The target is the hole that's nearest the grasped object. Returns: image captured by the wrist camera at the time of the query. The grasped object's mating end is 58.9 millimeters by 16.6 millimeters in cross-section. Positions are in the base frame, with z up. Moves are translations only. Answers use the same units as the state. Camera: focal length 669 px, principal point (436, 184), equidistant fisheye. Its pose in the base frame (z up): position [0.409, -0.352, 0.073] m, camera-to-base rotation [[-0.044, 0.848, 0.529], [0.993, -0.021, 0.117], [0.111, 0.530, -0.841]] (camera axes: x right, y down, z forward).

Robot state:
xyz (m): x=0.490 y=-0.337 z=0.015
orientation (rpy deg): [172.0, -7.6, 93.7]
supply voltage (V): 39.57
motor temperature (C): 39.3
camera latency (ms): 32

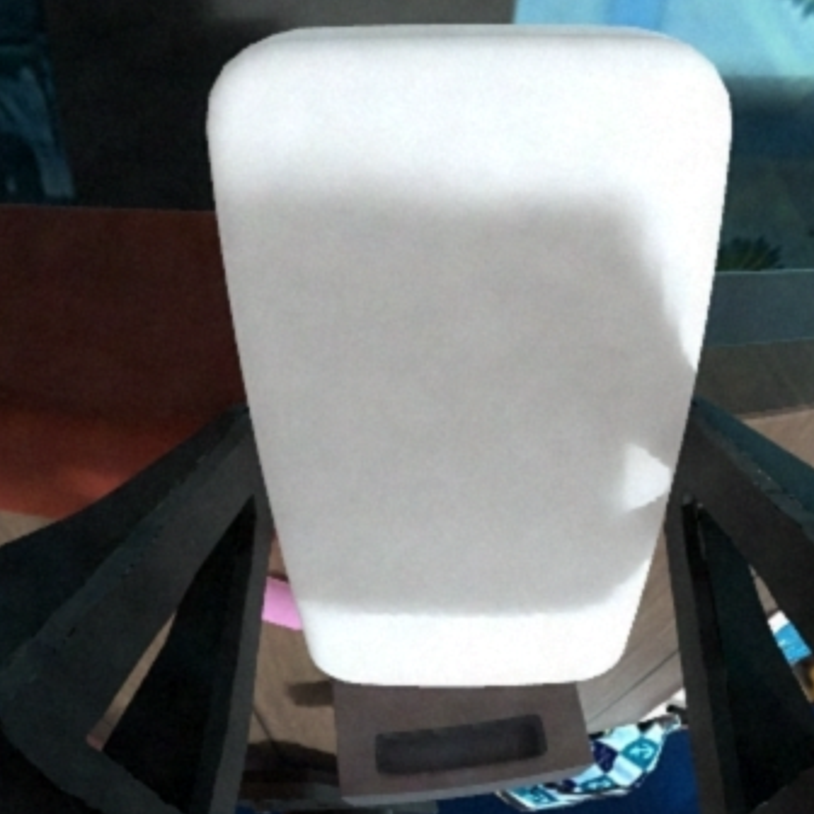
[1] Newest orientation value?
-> [172.0, -7.6, 93.7]

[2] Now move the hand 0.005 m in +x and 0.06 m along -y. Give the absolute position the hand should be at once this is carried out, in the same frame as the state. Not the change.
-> x=0.495 y=-0.397 z=0.015
